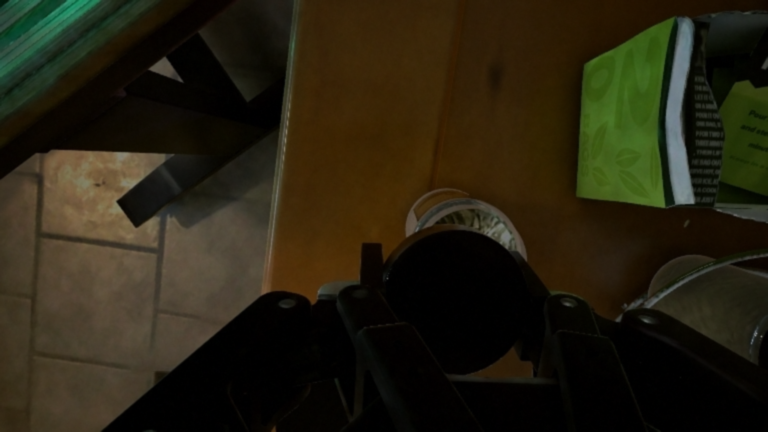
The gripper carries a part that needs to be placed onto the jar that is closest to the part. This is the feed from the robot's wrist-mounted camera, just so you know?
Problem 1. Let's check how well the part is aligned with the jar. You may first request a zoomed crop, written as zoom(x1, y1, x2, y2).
zoom(260, 120, 560, 420)
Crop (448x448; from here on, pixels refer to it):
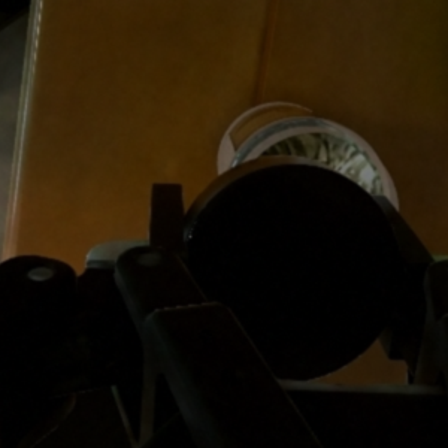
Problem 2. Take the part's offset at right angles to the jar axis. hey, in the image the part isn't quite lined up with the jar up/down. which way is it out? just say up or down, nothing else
down
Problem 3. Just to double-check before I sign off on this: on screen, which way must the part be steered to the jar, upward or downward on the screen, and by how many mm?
Upward, 5 mm
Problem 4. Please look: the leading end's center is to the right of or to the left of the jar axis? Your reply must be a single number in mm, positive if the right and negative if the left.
-11
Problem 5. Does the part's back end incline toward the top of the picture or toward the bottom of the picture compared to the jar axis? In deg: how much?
Down, 0.5°
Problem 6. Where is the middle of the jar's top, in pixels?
(308, 204)
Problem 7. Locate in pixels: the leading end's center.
(278, 258)
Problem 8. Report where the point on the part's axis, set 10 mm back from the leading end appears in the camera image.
(289, 273)
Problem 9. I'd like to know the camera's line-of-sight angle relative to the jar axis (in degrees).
14.4°
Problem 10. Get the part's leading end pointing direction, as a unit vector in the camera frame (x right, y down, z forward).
[-0.07, -0.13, 0.99]
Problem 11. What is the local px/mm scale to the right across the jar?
3.9
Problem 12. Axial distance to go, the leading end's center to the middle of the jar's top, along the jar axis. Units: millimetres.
Unclear from nearly end-on: probably 22 to 41 mm. A look from the side would settle it.
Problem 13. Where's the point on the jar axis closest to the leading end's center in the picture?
(331, 235)
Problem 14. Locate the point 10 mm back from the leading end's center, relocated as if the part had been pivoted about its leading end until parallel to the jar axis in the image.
(284, 272)
